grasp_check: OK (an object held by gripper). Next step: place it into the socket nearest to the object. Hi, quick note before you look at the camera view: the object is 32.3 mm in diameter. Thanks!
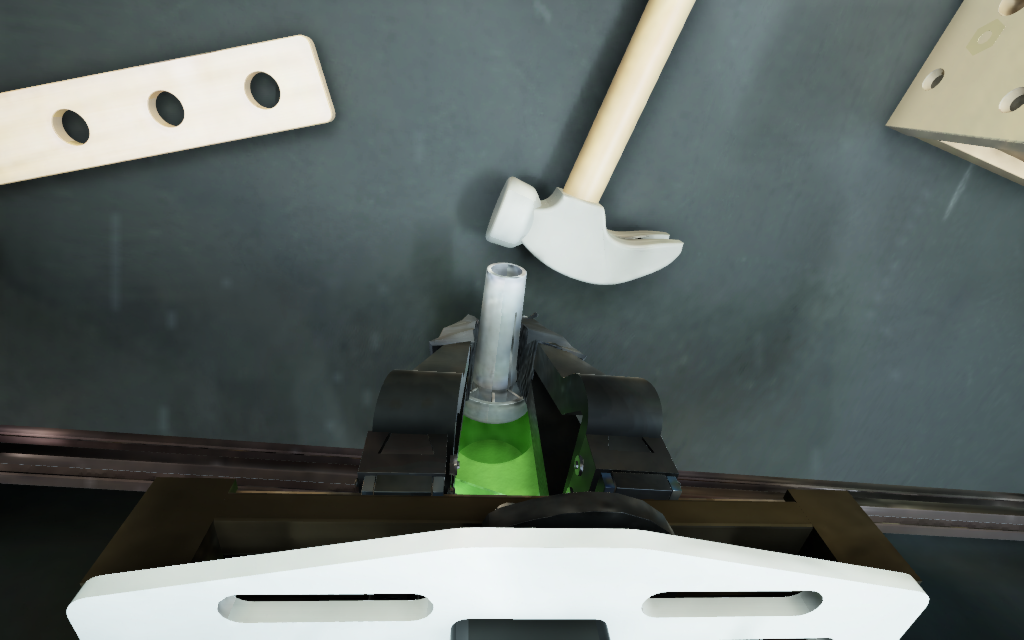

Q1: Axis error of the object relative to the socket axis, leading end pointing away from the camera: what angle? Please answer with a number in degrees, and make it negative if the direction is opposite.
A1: -12
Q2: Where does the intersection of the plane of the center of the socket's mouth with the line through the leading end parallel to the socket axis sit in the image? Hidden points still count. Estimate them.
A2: [490, 404]
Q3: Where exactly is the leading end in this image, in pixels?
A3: [491, 399]
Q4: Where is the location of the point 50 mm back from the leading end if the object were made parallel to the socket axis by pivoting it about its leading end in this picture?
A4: [495, 300]
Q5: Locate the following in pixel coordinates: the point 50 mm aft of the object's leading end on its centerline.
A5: [504, 285]
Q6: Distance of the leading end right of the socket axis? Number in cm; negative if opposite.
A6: -0.09
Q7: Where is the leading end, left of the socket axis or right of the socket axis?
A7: Left
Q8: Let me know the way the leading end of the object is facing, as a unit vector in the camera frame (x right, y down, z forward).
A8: [-0.12, 0.87, 0.48]
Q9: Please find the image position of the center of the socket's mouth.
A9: [492, 424]
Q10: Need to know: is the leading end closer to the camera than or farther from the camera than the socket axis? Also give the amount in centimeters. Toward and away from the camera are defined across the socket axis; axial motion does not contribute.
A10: Farther, 0.99 cm
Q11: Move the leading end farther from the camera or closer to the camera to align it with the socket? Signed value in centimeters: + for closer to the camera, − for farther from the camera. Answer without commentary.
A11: 0.99
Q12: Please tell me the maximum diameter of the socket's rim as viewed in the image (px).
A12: 90 px
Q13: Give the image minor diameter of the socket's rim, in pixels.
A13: 73 px
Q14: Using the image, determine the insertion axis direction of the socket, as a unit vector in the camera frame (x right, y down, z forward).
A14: [-0.05, 0.76, 0.65]
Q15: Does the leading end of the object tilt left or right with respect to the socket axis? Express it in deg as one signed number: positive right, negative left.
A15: -4
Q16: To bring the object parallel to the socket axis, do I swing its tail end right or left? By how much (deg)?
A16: Left, 4°
